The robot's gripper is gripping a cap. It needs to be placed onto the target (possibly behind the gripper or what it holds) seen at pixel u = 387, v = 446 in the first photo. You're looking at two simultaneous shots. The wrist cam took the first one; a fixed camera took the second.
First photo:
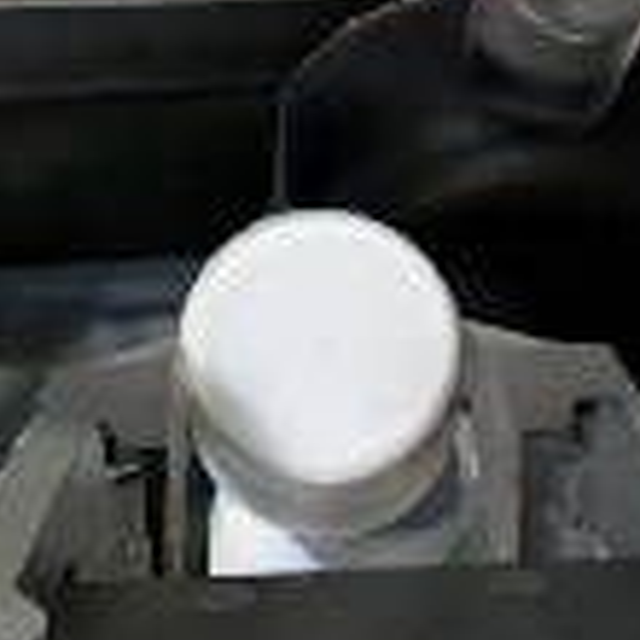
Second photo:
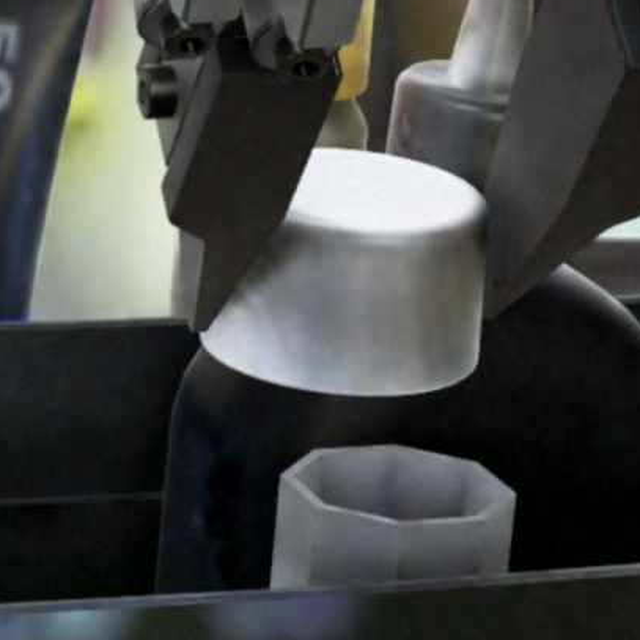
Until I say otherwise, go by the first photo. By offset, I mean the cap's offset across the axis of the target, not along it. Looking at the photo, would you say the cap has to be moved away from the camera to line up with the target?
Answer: Yes
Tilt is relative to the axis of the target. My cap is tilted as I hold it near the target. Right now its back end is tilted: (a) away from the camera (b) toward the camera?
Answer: b
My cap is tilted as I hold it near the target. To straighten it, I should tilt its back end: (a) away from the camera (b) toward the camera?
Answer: a
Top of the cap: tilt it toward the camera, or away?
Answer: Away
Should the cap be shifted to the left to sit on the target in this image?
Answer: No
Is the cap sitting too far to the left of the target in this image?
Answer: Yes
